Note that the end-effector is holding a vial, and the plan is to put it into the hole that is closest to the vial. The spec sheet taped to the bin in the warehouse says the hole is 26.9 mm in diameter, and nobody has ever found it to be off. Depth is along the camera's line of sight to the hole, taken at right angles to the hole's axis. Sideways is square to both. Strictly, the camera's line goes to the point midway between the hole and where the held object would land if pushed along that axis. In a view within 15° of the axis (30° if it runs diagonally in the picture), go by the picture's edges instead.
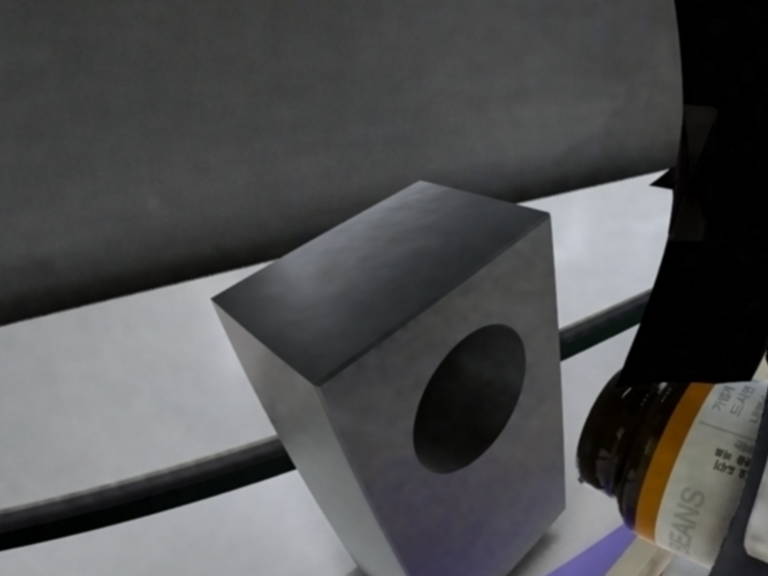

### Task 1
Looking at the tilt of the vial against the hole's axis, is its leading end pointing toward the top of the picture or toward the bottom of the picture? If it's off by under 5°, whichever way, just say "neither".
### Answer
neither
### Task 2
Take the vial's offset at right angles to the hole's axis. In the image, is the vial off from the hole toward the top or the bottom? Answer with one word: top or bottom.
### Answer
top
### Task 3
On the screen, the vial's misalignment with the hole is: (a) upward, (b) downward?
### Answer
(a) upward
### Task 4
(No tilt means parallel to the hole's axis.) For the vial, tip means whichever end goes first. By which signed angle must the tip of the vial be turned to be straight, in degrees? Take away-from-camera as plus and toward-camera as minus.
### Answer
-5°
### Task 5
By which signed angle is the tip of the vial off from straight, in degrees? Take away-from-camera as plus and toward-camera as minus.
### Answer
+5°
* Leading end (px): [613, 426]
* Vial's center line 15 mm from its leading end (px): [711, 464]
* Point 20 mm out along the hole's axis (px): [578, 455]
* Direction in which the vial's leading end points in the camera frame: [-0.70, -0.16, 0.70]
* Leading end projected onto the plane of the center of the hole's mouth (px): [485, 366]
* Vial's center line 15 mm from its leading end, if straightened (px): [711, 468]
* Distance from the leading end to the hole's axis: 6.2 mm
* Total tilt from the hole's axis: 5°
